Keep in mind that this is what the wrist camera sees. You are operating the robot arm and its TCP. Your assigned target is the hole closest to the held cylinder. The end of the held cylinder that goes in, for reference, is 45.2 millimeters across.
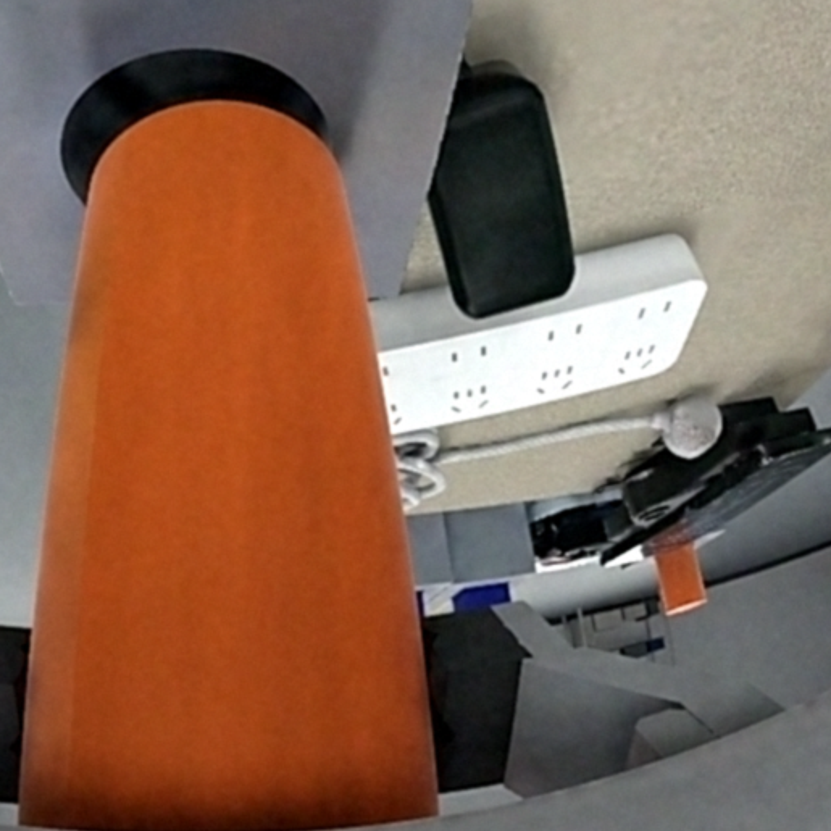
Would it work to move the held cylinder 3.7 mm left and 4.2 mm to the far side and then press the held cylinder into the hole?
Not yet. That move goes the wrong way. Tilt the held cylinder's back end 4° to the far side, pivoting on its leading end. Shift the held cylinder 3.7 mm left and 4.2 mm to the near side. Then guide it straight in.
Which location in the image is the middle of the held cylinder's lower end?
(216, 202)
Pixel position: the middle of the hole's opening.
(195, 160)
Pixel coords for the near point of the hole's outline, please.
(192, 45)
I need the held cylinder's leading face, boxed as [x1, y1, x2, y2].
[90, 98, 342, 285]
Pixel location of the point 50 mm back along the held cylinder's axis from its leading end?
(222, 458)
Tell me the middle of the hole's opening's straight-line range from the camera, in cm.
13.0 cm
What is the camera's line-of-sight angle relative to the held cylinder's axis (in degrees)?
43°
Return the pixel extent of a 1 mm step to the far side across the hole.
4.0
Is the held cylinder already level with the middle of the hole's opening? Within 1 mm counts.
no
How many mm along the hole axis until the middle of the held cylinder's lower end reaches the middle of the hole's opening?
6.7 mm
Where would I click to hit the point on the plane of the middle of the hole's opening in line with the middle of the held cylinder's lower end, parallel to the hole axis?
(216, 176)
